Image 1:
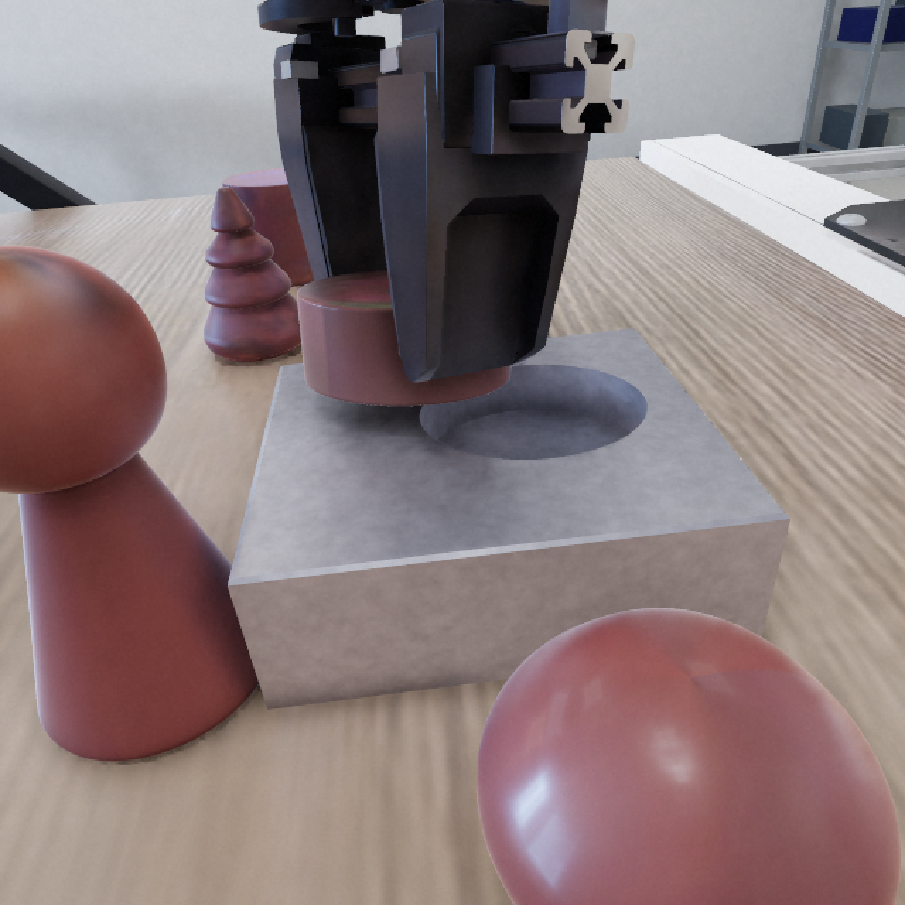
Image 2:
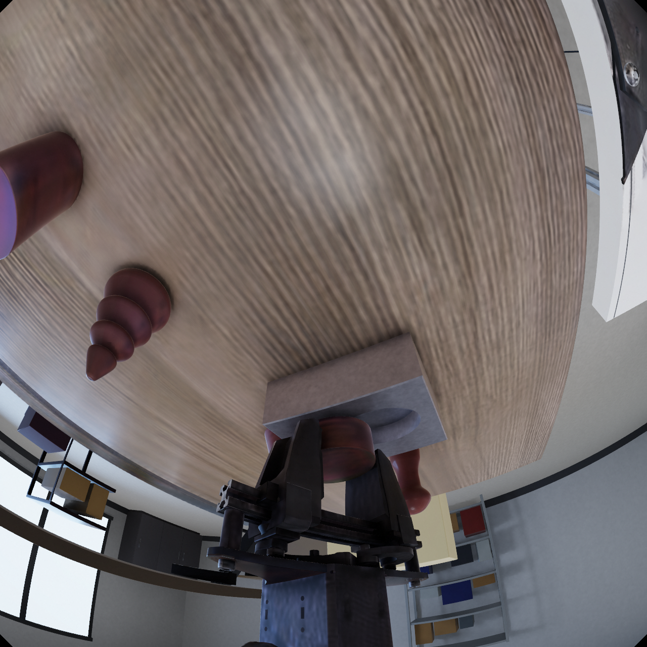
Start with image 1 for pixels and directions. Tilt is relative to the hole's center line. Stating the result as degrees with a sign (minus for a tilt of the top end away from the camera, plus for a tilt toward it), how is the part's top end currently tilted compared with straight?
-7°

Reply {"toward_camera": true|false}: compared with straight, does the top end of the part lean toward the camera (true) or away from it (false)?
{"toward_camera": false}

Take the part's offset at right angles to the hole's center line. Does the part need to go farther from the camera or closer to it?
Closer to the camera, by 8.3 mm.

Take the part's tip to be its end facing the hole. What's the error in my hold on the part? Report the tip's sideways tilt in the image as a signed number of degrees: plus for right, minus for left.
-3°

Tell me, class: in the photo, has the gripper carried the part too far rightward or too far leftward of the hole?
It has carried it too far leftward.

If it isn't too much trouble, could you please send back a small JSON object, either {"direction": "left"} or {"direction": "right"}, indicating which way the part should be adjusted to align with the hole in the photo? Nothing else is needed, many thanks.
{"direction": "right"}

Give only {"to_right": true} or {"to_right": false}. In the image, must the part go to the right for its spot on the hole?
{"to_right": true}
